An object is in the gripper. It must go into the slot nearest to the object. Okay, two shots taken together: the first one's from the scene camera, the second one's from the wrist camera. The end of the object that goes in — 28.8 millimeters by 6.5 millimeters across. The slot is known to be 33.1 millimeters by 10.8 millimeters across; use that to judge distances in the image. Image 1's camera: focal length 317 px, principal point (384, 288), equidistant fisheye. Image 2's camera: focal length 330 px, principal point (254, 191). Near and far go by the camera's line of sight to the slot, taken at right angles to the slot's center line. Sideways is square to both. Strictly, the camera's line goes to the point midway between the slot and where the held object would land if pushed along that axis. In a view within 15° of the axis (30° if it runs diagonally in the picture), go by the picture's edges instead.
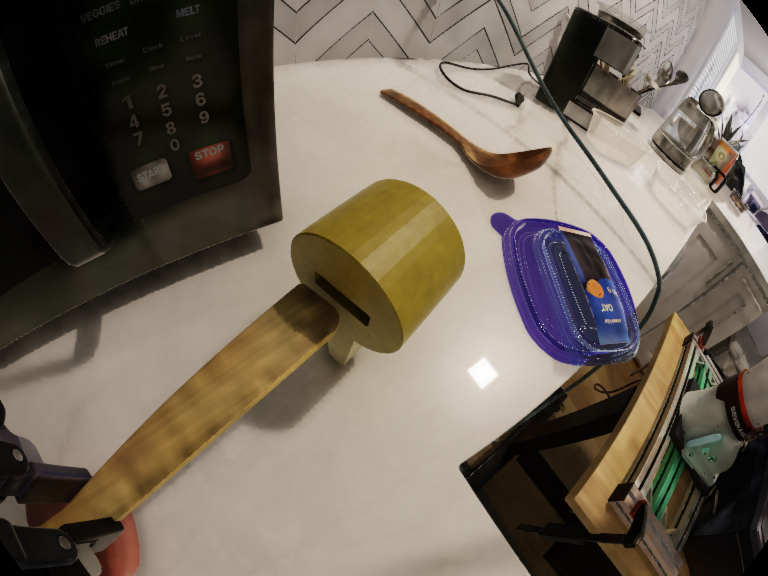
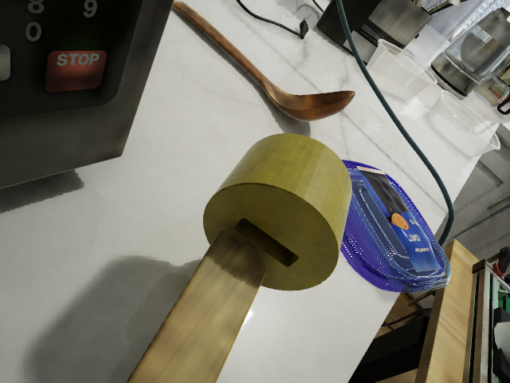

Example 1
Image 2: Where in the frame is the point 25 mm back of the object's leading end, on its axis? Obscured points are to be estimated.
(224, 284)
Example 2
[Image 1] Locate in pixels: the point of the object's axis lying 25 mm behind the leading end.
(285, 335)
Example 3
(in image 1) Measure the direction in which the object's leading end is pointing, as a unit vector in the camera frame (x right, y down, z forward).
[0.64, -0.56, 0.52]
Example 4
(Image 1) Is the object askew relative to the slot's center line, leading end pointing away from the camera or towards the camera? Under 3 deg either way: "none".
none
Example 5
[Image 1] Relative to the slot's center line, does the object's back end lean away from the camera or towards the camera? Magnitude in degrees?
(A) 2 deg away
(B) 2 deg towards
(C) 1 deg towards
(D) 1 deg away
B
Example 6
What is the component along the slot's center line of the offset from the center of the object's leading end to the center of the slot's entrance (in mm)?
2.7
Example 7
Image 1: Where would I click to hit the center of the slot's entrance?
(340, 298)
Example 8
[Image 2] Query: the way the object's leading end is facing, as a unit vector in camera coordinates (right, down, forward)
[0.34, -0.51, 0.79]
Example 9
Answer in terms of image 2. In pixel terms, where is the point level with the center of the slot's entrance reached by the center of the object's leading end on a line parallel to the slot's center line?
(247, 243)
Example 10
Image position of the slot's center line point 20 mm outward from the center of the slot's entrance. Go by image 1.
(308, 328)
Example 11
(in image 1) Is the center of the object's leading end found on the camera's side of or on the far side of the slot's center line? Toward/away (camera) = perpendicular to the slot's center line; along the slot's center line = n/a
Far side
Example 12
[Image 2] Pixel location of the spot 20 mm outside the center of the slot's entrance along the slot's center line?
(251, 274)
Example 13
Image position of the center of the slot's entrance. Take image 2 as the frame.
(266, 243)
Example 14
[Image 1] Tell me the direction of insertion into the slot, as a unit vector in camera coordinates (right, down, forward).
[0.63, -0.61, 0.49]
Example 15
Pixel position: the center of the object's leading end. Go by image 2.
(245, 246)
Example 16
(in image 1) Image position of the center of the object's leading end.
(326, 301)
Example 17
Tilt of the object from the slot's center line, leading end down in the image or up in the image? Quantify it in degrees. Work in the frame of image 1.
3 deg down
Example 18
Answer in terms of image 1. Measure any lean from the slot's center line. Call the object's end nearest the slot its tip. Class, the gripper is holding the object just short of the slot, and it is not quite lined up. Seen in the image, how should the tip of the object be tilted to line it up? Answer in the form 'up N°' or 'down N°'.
up 3°
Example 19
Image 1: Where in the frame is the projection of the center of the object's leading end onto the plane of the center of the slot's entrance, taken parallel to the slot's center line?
(330, 298)
